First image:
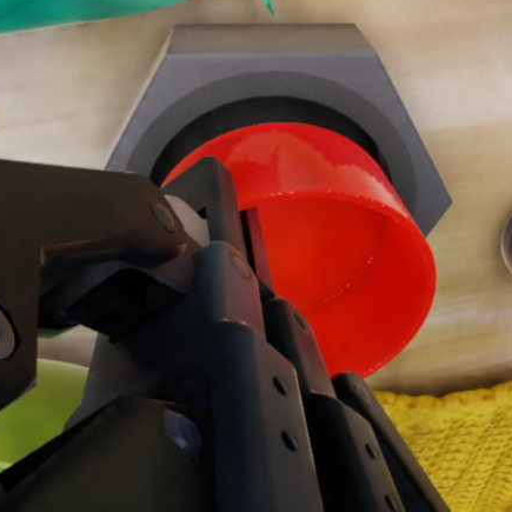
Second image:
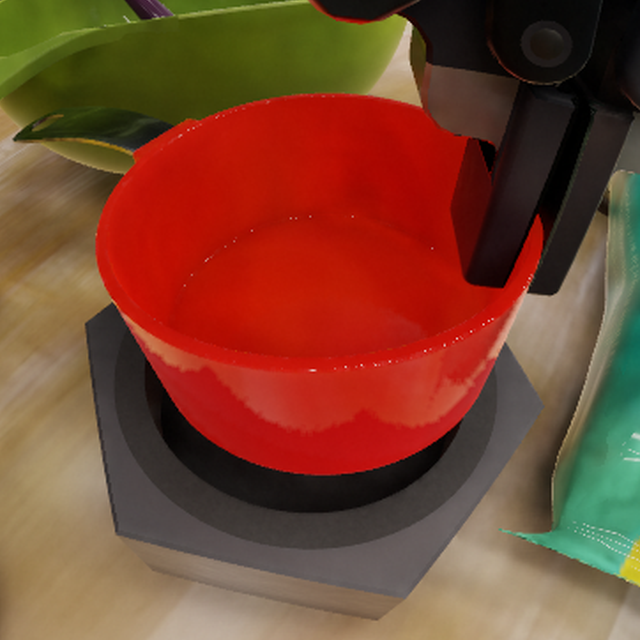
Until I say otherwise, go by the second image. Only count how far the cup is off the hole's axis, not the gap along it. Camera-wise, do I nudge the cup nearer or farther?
farther
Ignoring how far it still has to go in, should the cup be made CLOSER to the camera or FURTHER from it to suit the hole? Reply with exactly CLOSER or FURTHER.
FURTHER
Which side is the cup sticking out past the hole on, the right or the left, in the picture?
right
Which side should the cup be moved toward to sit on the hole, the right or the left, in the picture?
left
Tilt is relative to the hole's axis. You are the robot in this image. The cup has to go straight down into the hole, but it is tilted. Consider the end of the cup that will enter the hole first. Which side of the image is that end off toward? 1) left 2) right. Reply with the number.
2
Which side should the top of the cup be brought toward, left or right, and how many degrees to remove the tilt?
Right, 5°
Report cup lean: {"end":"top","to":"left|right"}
{"end":"top","to":"left"}
